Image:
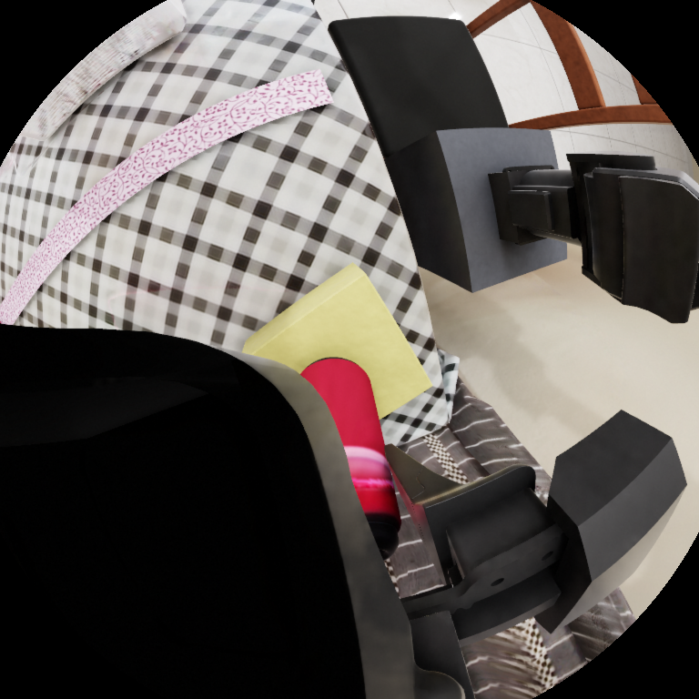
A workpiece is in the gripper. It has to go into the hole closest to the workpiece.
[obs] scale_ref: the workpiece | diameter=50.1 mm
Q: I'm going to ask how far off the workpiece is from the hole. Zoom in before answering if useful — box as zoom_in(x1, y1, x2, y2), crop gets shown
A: zoom_in(240, 300, 400, 460)
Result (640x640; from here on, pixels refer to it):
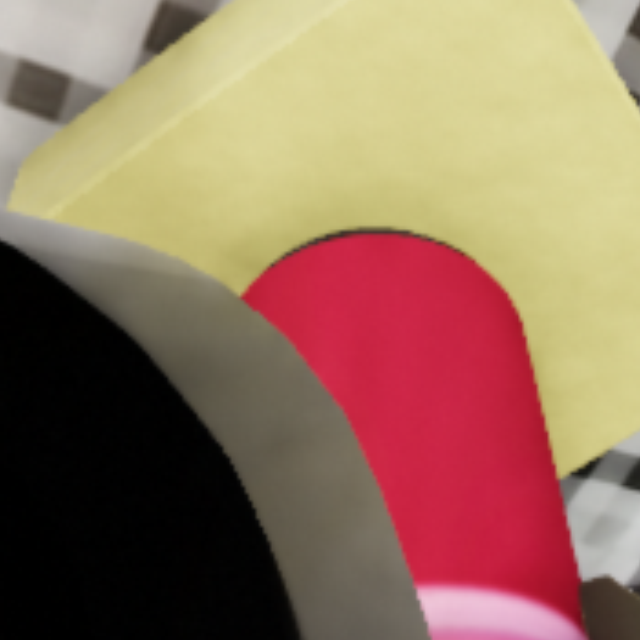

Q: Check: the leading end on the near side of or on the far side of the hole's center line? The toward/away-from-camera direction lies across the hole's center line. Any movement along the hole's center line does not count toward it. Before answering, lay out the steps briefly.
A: Leading end at (368, 340), hole at (369, 355)
Gap along the axis ≈ 6.8 mm
Pushed straight in, it lands at (363, 318)
Its miss has a component of 37.6 px to the near side
Scale that way ≈ 4.69 px/mm
Offset = 37.6 / 4.69 = 8.0 mm
Final answer: near side

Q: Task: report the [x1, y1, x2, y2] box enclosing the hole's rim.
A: [224, 228, 511, 463]

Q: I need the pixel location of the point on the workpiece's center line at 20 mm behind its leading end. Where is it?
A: (378, 417)

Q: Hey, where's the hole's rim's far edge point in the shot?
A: (392, 460)

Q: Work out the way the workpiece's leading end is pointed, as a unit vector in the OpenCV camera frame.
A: [-0.12, -0.47, 0.87]

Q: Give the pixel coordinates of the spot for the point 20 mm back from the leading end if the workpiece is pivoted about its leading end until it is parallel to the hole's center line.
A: (385, 416)
